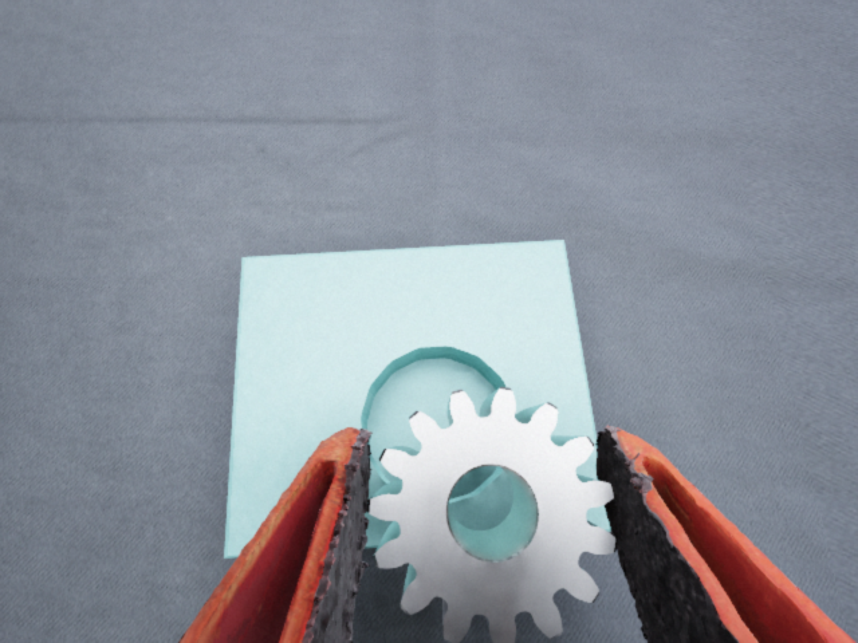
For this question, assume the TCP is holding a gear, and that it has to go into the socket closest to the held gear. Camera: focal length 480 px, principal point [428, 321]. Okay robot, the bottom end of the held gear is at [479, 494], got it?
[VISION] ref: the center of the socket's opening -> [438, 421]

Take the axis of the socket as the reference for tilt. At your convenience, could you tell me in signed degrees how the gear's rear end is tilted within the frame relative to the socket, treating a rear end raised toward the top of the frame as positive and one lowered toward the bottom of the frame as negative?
-4°
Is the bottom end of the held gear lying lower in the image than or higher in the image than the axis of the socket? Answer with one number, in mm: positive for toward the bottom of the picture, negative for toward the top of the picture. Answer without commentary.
18.2
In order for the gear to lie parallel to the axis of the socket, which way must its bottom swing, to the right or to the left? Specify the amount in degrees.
Left, 1°
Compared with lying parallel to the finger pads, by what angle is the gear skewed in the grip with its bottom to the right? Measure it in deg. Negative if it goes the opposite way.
0
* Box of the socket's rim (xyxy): [362, 346, 515, 503]
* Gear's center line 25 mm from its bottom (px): [491, 511]
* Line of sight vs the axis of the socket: 6°
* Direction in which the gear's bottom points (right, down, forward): [0.02, 0.23, 0.97]
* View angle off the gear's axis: 8°
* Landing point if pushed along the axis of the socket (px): [470, 490]
